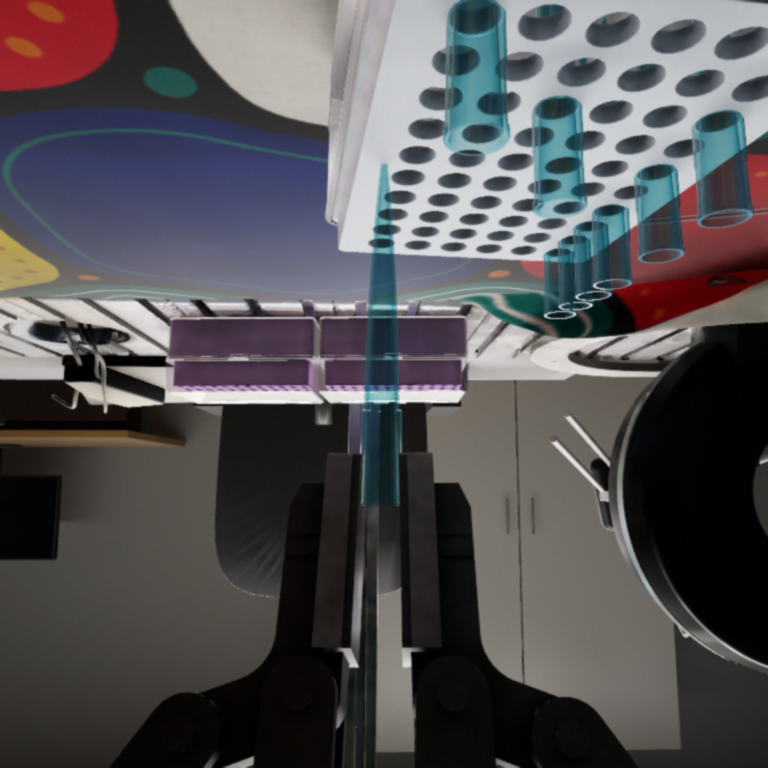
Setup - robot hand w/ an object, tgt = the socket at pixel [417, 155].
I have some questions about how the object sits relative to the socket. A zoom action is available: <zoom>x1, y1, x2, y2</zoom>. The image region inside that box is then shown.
<zoom>300, 130, 490, 320</zoom>
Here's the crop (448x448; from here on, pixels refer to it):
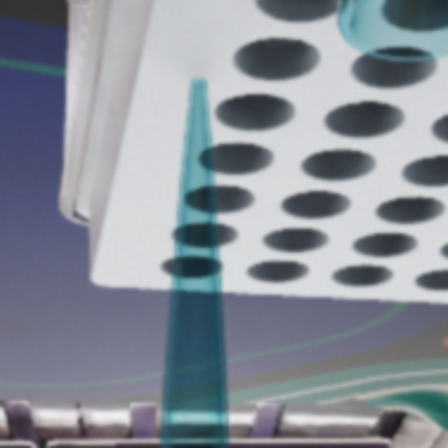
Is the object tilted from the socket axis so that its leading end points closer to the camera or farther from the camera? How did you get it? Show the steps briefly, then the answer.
If it were straight, the object would be seen about 64° from end-on
It's seen about 66° from end-on
Its tail end leans 66 - 64 = 2° farther from the camera, so its leading end points closer to the camera
Answer: Closer
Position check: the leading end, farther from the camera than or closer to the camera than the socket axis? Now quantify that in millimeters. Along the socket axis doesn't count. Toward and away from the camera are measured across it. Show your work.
Leading end at (198, 81), socket at (277, 60)
Gap along the axis ≈ 0.2 mm
Pushed straight in, it lands at (198, 79)
Its miss has a component of 17.6 px farther from the camera
Scale that way ≈ 5.35 px/mm
Offset = 17.6 / 5.35 = 3.3 mm
Answer: 3.3 mm farther
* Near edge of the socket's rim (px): (278, 38)
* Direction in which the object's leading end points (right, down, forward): [0.01, -0.99, 0.10]
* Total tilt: 2°
